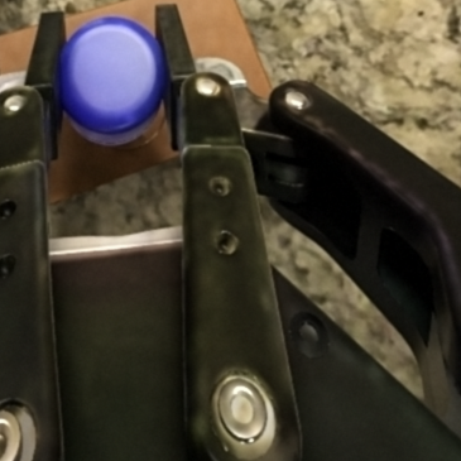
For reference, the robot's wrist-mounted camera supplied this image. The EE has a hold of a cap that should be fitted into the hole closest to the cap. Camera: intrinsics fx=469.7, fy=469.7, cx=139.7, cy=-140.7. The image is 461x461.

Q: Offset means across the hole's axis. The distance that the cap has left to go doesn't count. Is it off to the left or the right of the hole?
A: left
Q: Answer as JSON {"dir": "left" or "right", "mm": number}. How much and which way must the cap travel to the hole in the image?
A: {"dir": "right", "mm": 6.5}
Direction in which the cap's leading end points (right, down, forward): [-0.04, 0.60, 0.80]
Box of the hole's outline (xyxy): [80, 49, 170, 148]
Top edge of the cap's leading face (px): (114, 34)
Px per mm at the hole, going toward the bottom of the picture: 3.0
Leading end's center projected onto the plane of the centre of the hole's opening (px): (108, 98)
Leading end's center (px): (112, 86)
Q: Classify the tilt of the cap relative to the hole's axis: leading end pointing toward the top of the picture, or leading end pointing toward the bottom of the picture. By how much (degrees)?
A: Down, 4°
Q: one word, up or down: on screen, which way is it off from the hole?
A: down
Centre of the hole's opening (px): (126, 96)
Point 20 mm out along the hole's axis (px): (130, 89)
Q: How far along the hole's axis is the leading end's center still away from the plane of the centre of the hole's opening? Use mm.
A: Can't tell exactly when looking along the axis: about 19 to 39 mm. A look from the side would help.
